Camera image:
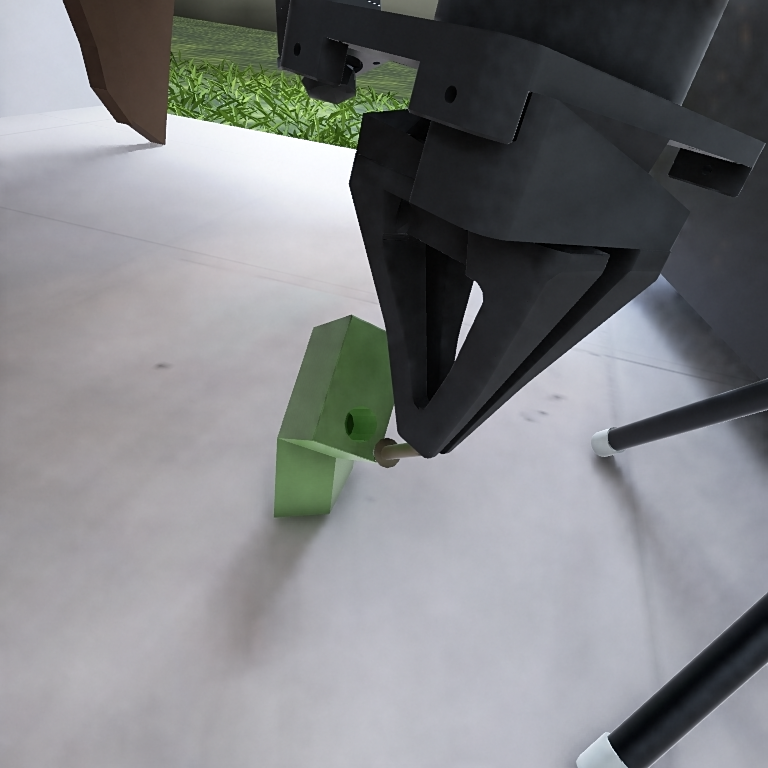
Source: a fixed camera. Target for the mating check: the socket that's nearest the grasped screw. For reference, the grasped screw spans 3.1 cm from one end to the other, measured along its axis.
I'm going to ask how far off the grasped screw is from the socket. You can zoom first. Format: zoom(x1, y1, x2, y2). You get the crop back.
zoom(270, 360, 440, 530)
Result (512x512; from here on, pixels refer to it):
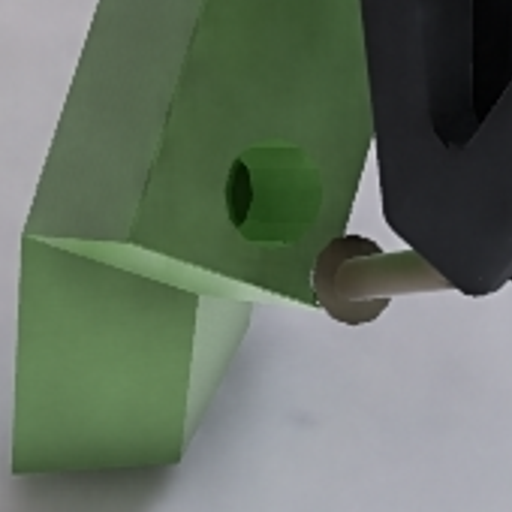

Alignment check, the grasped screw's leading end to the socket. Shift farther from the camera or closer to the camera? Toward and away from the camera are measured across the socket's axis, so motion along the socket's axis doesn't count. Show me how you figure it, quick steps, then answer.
Leading end at (342, 281), socket at (274, 193)
Gap along the axis ≈ 12.8 mm
Pushed straight in, it lands at (289, 275)
Its miss has a component of 19.6 px farther from the camera
Scale that way ≈ 7.31 px/mm
Offset = 19.6 / 7.31 = 2.7 mm
So: closer

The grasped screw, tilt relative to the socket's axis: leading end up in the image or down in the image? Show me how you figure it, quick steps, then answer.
Leading end at (342, 281)
20 mm back along its center line: (425, 269)
If it were straight, that would be at (438, 290)
The difference has a component of 20.4 px up in the image
At about 9.62 px/mm, that's 20.4 / 9.62 = 2.1 mm
Its back end leans asin(2.1 / 20) = 6° that way, so its leading end points down in the image
So: down

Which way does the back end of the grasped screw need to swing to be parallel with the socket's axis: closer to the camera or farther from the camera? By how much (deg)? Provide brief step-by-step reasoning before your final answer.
If it were straight, the grasped screw would be seen about 30° from end-on
It's seen about 26° from end-on
Its back end leans 30 - 26 = 4° closer to the camera, so its leading end points farther from the camera
So: farther, 4 deg
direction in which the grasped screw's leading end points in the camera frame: [-0.44, 0.16, 0.88]
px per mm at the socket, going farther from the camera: 7.3
